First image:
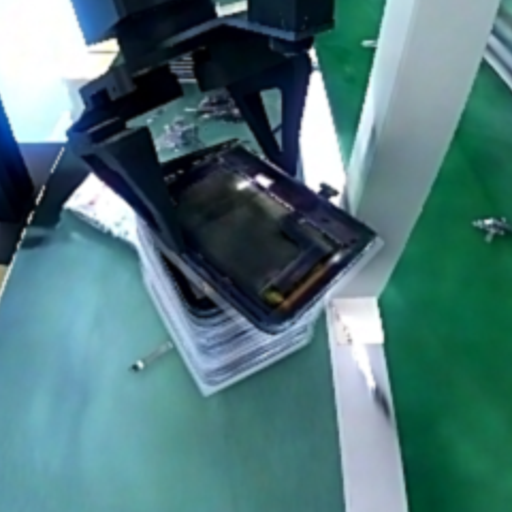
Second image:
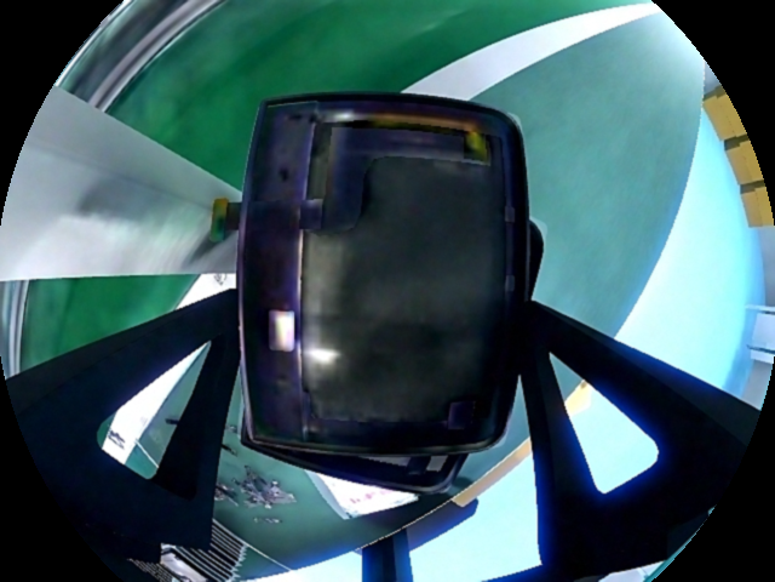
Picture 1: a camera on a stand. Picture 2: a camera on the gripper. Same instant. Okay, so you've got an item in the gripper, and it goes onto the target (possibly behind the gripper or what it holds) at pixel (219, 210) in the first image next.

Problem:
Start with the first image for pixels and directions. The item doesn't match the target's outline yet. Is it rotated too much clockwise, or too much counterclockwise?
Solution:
It's rotated too much counterclockwise.
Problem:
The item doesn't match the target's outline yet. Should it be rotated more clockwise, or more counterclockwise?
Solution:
It should be rotated more clockwise.
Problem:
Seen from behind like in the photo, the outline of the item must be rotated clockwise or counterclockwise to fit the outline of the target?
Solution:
clockwise
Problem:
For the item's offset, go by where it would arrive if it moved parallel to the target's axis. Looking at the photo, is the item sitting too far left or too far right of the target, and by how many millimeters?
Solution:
Too far right, 20 mm
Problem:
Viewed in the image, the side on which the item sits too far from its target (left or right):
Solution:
Right
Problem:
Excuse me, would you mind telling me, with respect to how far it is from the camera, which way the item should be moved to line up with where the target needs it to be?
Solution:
Farther from the camera
